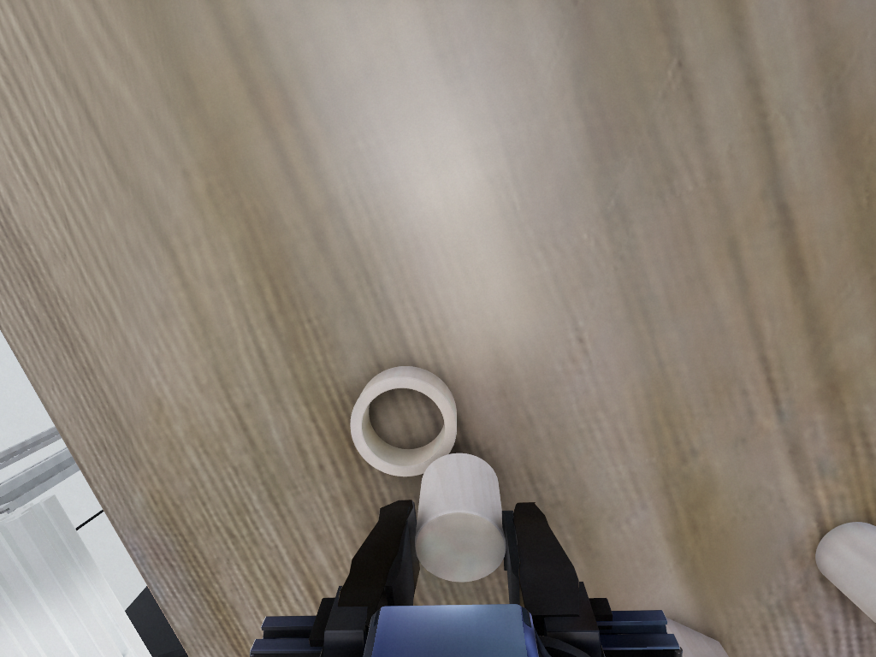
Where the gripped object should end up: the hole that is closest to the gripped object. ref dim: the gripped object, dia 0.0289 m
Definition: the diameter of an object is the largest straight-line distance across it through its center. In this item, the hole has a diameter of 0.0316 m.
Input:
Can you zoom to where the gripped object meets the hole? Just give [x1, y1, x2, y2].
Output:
[320, 300, 640, 620]
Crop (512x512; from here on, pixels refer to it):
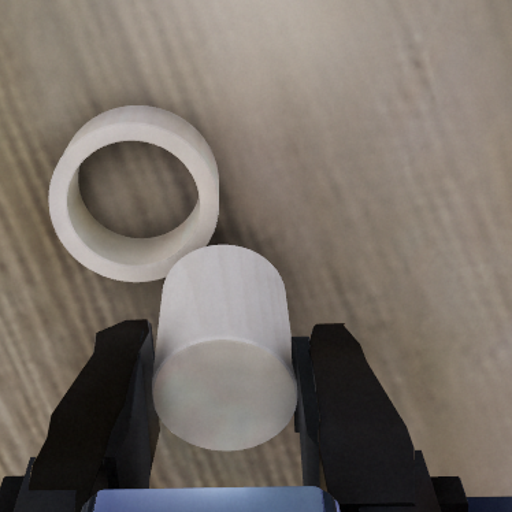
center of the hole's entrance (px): (133,205)
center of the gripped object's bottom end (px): (223,296)
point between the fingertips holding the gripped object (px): (224,361)
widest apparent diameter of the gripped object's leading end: 123 px
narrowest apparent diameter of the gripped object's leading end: 102 px
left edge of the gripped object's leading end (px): (162,289)
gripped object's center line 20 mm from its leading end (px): (224,359)
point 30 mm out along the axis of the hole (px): (115,268)
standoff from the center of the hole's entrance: 5.9 mm
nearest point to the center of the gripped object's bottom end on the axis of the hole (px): (130,215)
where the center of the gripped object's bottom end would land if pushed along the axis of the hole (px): (223,283)
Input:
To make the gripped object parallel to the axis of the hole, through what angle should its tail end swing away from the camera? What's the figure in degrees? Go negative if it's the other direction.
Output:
-8
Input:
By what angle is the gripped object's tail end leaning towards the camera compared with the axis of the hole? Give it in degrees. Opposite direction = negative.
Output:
-8
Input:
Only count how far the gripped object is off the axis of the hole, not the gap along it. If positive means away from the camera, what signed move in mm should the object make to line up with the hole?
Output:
-17.6 mm
